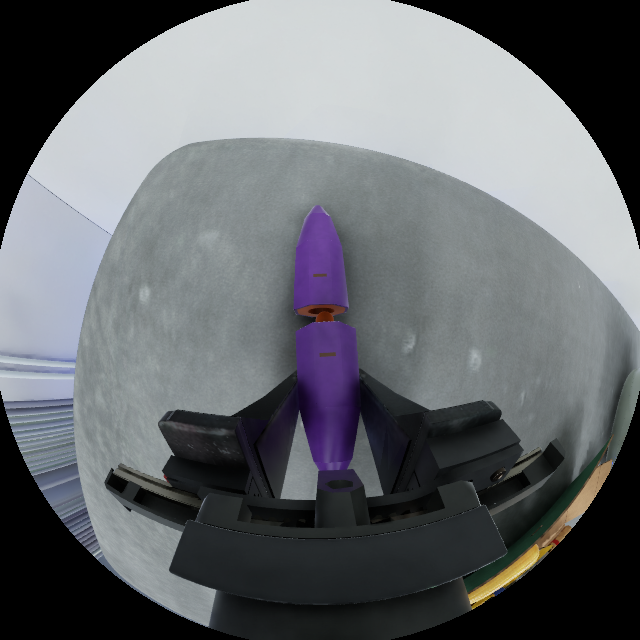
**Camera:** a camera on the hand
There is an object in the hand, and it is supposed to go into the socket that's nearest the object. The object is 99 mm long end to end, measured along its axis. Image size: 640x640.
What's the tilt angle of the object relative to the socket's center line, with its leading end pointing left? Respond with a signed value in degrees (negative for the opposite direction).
1
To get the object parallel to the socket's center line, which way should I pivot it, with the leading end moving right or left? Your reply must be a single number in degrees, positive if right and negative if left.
1
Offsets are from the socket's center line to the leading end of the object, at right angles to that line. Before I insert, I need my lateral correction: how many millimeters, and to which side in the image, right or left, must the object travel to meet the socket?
1.9 mm, left
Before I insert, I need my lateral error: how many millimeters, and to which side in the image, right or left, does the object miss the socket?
1.9 mm, right
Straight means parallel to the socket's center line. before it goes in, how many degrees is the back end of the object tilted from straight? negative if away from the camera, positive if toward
+17°
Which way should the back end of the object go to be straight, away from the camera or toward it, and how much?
Away from the camera, 17 degrees.
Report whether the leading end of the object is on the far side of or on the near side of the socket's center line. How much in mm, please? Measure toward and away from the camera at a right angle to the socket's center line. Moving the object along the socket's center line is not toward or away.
Unclear from this view: somewhere between 8.0 mm to the near side and 5.0 mm to the far side. A closer look or another angle would help.
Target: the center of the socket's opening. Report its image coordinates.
(321,311)
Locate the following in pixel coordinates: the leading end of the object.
(324,312)
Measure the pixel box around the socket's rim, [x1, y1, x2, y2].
[308, 307, 334, 313]
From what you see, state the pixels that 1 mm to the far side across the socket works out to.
0.4
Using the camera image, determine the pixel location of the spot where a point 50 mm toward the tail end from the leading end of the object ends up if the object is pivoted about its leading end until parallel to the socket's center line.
(327,394)
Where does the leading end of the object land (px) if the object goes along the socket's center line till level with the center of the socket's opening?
(324,309)
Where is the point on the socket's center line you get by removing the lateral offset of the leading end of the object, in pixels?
(321,314)
